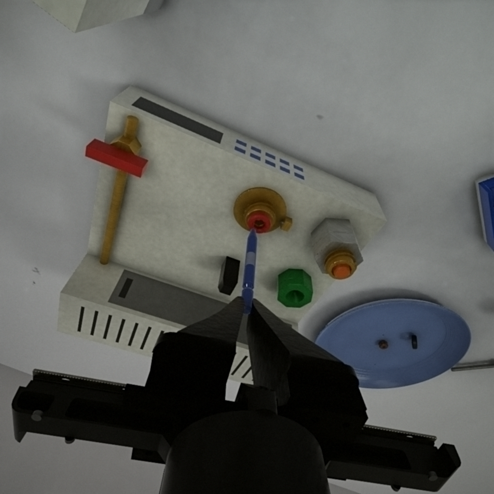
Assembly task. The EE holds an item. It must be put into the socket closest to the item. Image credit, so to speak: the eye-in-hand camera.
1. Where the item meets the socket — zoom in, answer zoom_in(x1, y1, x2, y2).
zoom_in(190, 180, 290, 280)
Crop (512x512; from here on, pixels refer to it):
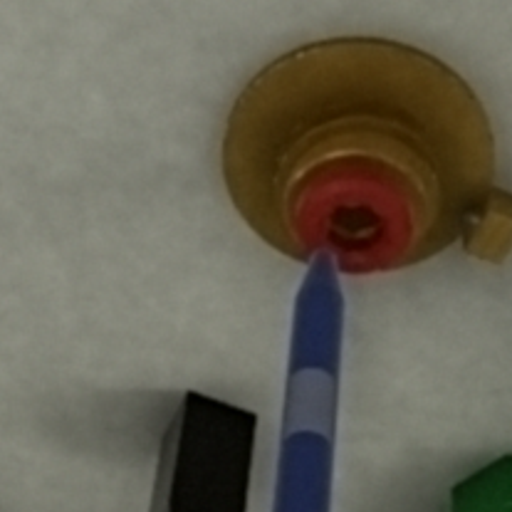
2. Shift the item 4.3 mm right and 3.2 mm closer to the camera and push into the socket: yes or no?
No. Tilt the item's tail end 4° closer to the camera, pivoting on its leading end. Then make that move, and guide it straight in.
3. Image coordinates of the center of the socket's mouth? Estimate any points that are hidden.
(353, 232)
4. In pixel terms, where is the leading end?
(323, 256)
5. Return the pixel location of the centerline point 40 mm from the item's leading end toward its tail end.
(306, 447)
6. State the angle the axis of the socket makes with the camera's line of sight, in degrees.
35°
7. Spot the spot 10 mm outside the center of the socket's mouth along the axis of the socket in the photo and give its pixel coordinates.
(351, 272)
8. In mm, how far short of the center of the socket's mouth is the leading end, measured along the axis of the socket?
2.2 mm
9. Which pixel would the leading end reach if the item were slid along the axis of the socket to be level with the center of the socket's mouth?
(324, 248)
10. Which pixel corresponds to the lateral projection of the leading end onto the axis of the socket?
(353, 241)
